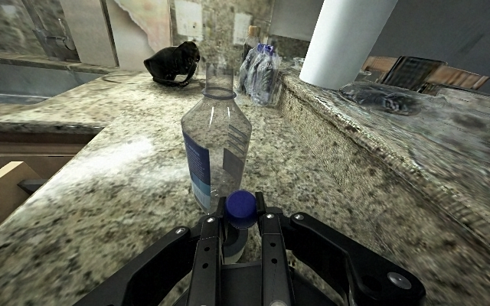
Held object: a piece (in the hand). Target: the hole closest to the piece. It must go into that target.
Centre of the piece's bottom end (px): [243, 213]
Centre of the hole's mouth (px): [225, 230]
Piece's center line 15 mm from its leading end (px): [242, 206]
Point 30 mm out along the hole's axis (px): [227, 216]
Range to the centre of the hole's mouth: 18.8 cm
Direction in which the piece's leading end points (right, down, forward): [0.03, 0.71, 0.71]
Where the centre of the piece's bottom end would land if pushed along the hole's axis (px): [238, 230]

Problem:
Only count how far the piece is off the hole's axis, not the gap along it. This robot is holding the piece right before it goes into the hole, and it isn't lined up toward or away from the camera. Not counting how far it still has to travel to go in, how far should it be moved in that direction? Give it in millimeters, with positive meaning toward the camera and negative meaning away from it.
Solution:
+2.8 mm

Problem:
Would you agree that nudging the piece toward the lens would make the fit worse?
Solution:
No

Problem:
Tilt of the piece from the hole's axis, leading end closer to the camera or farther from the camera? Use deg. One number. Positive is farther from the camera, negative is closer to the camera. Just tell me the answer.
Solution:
8

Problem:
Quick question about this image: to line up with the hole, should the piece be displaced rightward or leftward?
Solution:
It should be displaced leftward.

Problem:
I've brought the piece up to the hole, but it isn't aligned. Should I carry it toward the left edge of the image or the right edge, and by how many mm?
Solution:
The left edge, 14.8 mm
